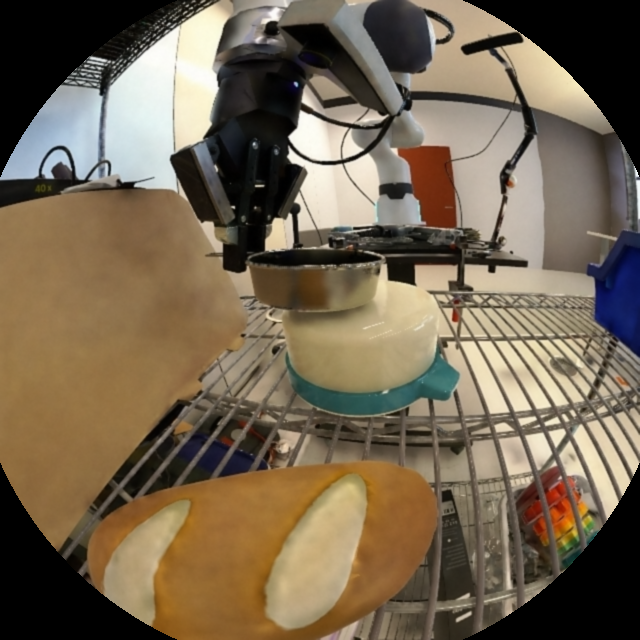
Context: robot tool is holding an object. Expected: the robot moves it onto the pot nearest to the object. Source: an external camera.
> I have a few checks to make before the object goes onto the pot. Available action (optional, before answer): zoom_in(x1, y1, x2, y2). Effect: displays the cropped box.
zoom_in(140, 130, 500, 490)
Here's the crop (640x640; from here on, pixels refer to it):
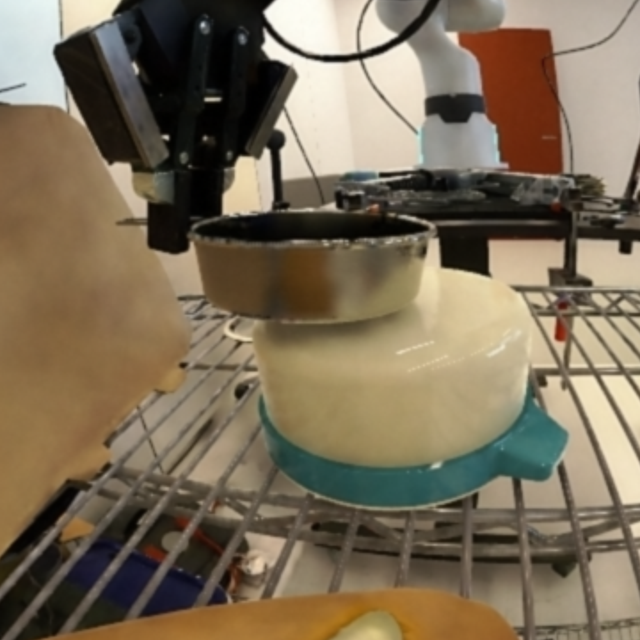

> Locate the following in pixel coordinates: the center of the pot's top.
(390, 297)

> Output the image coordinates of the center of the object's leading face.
(311, 288)

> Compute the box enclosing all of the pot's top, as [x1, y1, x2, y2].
[261, 265, 521, 354]

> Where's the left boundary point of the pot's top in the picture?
(261, 309)

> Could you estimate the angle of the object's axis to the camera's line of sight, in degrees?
74 degrees

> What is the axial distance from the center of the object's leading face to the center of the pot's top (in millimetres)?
7.4 mm

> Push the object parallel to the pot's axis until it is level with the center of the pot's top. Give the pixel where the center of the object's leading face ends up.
(313, 305)

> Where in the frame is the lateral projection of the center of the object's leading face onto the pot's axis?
(389, 280)

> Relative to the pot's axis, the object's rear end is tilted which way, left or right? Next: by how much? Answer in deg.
right, 7 degrees

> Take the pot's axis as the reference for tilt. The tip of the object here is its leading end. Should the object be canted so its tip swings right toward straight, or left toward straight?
Right
